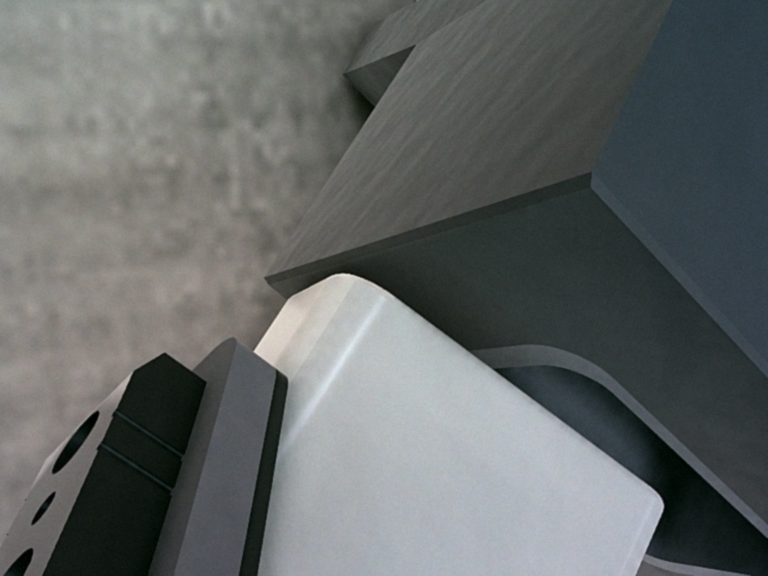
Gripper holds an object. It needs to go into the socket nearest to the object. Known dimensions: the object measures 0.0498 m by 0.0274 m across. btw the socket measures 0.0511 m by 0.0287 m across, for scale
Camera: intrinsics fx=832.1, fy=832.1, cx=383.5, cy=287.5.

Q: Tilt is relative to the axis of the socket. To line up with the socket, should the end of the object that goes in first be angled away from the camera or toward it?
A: away
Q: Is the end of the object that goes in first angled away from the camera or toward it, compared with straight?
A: toward
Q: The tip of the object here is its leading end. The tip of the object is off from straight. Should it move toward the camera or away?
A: away
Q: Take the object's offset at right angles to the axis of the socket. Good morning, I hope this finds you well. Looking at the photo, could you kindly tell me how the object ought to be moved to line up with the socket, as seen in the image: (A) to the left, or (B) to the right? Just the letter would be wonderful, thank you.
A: B
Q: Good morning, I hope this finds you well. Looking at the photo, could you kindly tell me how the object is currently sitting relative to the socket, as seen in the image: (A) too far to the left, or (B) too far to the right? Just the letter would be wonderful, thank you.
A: A
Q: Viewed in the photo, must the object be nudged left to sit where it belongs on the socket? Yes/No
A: No
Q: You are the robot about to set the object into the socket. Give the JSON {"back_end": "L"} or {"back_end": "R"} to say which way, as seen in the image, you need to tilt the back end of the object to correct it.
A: {"back_end": "R"}
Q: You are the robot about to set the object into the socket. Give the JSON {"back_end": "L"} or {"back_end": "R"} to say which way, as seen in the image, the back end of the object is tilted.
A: {"back_end": "L"}
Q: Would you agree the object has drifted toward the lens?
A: Yes
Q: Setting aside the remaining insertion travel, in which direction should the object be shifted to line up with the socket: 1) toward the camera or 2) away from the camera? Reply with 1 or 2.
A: 2
